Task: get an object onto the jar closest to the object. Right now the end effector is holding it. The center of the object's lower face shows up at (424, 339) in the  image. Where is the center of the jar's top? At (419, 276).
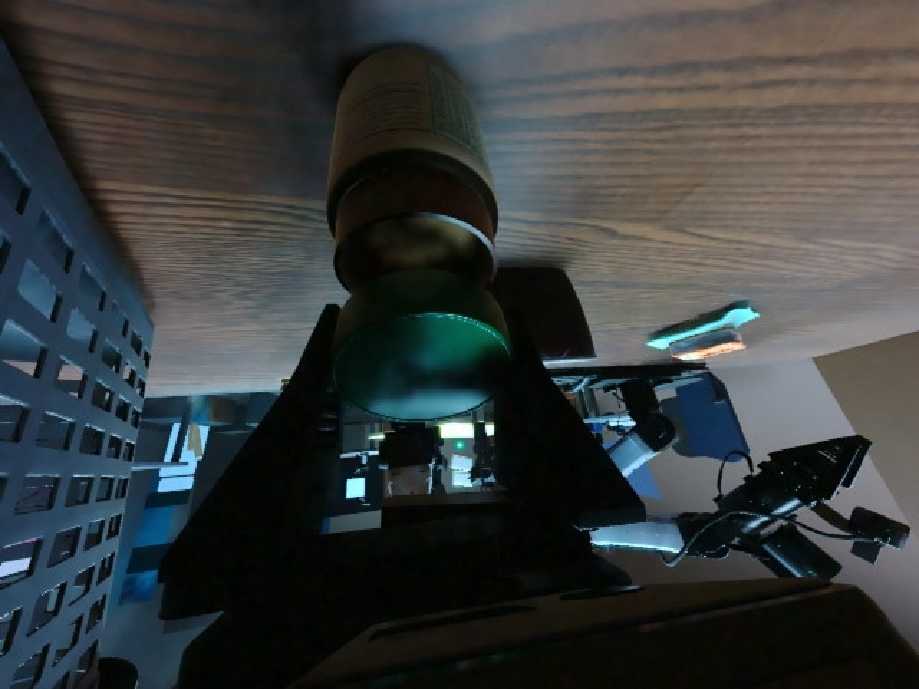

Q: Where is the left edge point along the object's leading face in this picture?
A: (339, 343)

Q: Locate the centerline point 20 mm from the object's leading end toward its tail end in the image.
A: (426, 379)

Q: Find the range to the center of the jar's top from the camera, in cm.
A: 10.9 cm

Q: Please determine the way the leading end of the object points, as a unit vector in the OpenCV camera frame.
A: [-0.12, -0.74, 0.66]

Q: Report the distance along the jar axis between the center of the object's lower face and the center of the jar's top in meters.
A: 0.0179 m

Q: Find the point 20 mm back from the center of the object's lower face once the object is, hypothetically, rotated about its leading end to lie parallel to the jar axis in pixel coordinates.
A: (427, 387)

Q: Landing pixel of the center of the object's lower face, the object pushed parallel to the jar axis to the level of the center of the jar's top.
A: (422, 301)

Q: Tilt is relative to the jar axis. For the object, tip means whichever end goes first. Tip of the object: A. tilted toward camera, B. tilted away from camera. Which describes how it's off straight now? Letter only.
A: B

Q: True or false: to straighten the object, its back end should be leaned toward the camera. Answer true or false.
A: false

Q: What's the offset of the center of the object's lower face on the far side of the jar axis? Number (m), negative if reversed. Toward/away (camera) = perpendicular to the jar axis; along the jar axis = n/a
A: +0.0186

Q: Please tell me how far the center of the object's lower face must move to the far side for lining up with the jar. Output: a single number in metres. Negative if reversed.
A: -0.0186
